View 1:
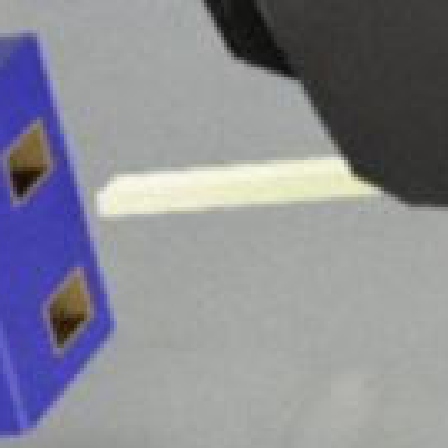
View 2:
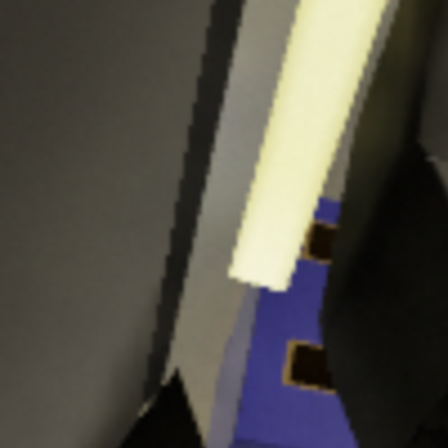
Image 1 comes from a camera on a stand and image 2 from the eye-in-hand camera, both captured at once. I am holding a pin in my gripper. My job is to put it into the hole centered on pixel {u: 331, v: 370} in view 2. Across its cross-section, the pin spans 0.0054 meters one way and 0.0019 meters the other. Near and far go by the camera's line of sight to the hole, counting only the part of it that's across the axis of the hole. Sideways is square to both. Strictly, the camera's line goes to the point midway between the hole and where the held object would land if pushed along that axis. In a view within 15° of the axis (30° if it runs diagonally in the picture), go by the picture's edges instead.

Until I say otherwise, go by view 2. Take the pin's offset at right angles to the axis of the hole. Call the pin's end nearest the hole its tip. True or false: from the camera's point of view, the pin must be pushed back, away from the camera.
False

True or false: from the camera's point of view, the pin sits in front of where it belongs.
False

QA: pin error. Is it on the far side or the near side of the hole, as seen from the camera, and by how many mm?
Far side, 5.0 mm

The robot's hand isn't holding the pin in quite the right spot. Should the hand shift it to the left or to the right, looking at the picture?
It should shift it to the right.

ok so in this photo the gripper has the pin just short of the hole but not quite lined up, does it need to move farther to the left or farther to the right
farther to the right

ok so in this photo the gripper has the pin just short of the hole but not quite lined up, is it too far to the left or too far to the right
too far to the left
